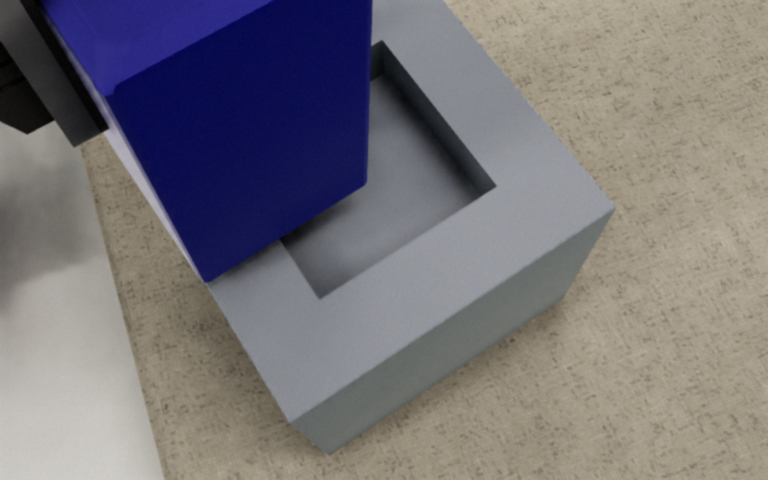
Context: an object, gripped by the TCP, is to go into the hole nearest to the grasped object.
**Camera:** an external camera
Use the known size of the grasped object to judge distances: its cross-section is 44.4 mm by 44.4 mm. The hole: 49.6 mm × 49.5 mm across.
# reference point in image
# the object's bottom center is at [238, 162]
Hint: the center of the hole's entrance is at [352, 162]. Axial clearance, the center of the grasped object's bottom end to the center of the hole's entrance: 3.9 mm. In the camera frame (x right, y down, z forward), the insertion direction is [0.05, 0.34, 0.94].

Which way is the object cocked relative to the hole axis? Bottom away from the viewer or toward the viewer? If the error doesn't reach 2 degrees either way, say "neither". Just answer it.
neither
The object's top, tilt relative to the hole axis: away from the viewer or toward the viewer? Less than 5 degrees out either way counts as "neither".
neither
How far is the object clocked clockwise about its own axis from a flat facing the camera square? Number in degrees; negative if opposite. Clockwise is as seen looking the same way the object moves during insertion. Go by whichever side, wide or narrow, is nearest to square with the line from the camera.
-17
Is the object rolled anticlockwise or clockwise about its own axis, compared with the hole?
Anticlockwise
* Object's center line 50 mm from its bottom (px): [199, 31]
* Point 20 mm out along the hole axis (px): [344, 121]
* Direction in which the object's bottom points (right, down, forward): [-0.03, 0.37, 0.93]
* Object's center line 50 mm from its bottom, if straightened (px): [176, 38]
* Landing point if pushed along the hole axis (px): [241, 169]
